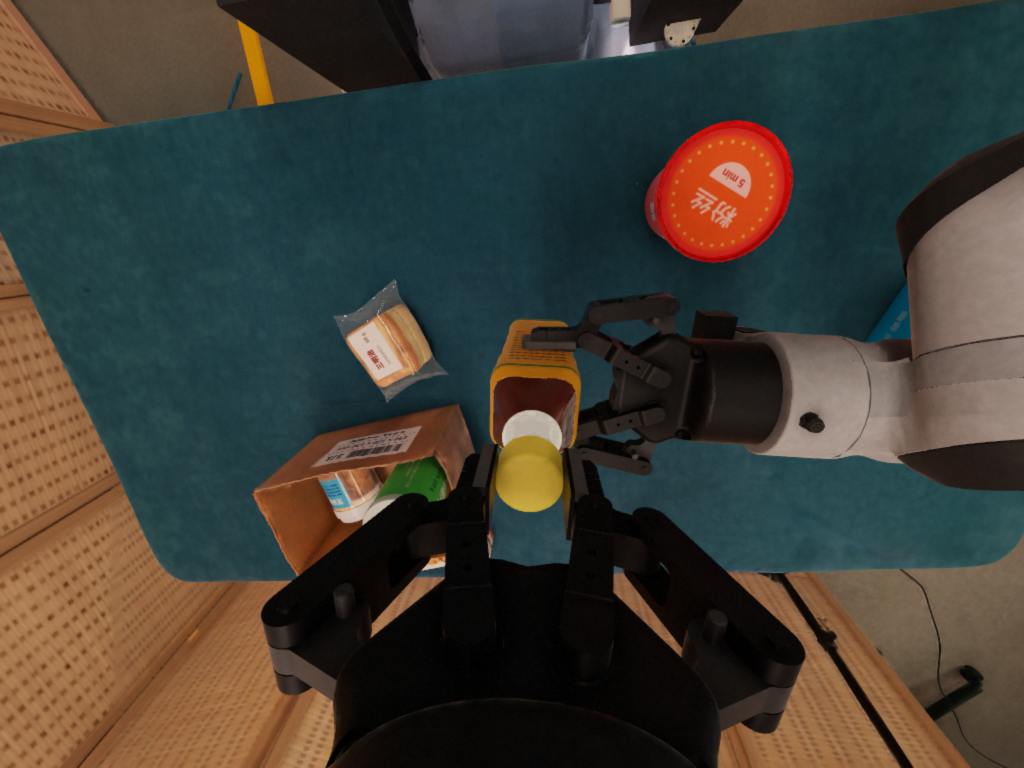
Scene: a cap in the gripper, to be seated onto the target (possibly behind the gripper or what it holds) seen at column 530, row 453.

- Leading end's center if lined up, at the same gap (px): (529, 467)
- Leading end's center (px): (530, 464)

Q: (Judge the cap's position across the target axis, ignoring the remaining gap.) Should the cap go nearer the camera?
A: No

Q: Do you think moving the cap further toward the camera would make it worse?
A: Yes
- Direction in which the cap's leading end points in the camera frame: [0.07, -0.35, 0.93]
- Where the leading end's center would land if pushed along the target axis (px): (531, 450)
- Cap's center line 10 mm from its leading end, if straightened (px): (529, 475)
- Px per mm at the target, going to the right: 2.0
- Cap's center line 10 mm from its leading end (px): (529, 475)
